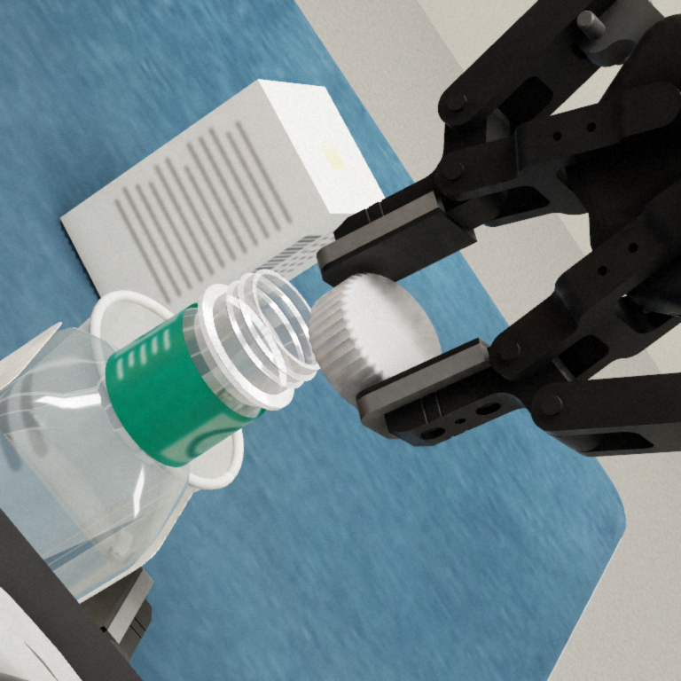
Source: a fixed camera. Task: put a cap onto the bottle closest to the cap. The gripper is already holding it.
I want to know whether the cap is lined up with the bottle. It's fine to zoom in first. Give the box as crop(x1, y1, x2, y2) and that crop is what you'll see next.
crop(130, 210, 450, 530)
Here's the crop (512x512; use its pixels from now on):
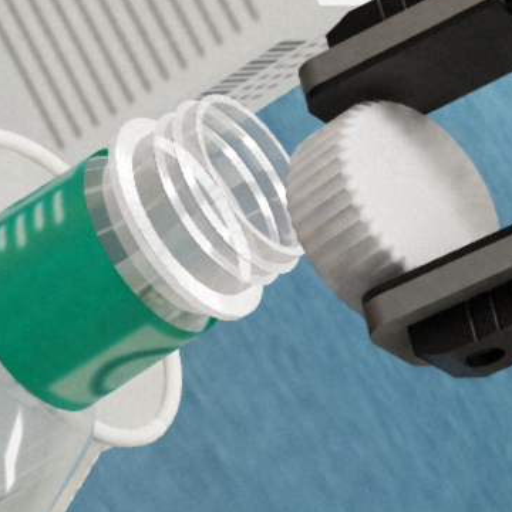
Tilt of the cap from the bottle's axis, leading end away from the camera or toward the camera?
away
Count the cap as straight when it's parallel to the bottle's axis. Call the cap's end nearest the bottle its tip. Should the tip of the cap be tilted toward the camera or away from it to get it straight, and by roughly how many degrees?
Toward the camera, 11°
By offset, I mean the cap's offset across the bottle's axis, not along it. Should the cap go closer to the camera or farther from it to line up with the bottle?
Closer
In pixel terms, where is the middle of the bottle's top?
(256, 174)
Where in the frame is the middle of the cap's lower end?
(366, 233)
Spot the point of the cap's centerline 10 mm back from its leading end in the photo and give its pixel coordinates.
(409, 204)
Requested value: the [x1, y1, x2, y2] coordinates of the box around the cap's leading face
[282, 134, 448, 334]
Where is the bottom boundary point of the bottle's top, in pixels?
(306, 253)
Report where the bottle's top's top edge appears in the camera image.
(206, 95)
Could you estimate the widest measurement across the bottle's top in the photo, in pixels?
186 px
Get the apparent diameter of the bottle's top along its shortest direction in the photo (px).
75 px
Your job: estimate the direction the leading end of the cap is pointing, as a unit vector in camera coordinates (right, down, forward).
[-0.68, 0.47, 0.56]
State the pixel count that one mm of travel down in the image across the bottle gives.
6.1
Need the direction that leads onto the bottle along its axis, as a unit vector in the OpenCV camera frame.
[-0.78, 0.49, 0.39]
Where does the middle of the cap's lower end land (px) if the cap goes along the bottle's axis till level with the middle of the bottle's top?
(322, 261)
